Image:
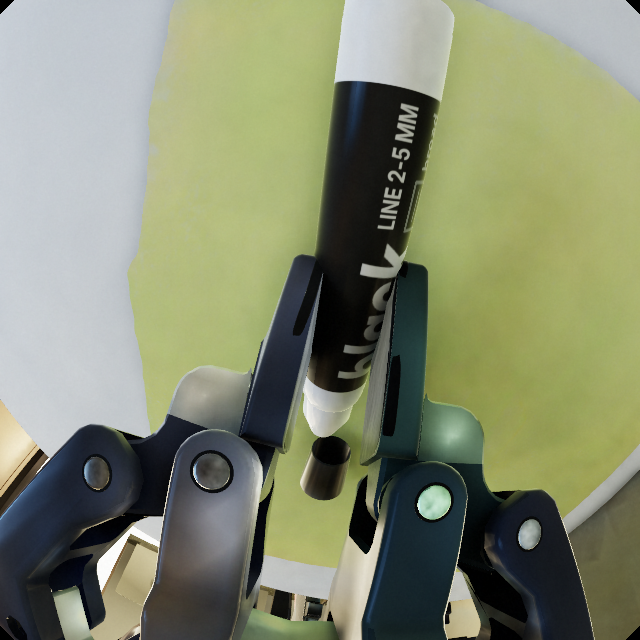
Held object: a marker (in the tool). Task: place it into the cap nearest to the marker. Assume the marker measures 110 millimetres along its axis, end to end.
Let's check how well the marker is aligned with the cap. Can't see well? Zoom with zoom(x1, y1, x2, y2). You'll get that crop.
zoom(220, 270, 450, 500)
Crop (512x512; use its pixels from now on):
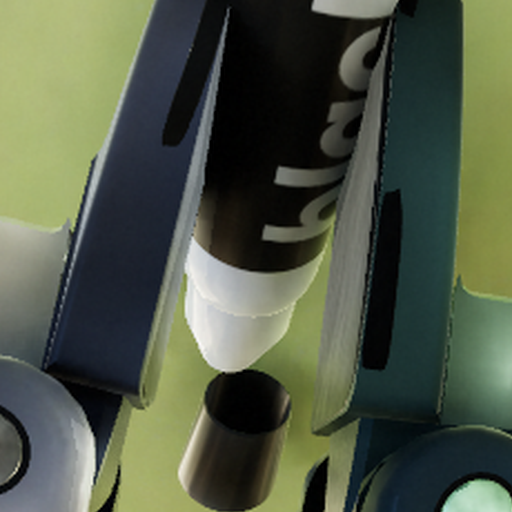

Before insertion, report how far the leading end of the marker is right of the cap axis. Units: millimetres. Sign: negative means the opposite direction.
-5

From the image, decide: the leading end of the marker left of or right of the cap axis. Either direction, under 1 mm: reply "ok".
Left

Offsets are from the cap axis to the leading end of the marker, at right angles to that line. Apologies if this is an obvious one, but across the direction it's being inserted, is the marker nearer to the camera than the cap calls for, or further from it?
nearer

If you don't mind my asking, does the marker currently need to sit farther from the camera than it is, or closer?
farther

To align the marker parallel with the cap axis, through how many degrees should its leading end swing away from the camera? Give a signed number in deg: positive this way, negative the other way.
-10

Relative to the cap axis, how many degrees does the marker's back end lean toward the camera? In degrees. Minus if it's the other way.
+10

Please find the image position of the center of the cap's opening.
[248, 401]

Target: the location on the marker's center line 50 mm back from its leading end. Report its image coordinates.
[291, 61]

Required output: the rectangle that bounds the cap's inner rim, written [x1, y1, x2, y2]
[205, 369, 290, 434]

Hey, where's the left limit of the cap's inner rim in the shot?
[206, 390]

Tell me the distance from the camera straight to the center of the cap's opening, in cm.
11.9 cm

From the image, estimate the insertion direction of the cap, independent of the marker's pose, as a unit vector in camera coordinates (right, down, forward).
[-0.15, 0.88, 0.44]

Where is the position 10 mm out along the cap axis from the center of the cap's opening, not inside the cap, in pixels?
[259, 363]

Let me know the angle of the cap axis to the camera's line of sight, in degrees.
40°

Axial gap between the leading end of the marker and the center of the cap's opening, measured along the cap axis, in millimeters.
18 mm

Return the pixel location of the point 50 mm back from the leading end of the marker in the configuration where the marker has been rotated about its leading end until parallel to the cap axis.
[300, 26]

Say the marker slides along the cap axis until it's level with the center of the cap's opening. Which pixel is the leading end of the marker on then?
[211, 421]

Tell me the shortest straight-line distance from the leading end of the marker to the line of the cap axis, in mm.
8 mm
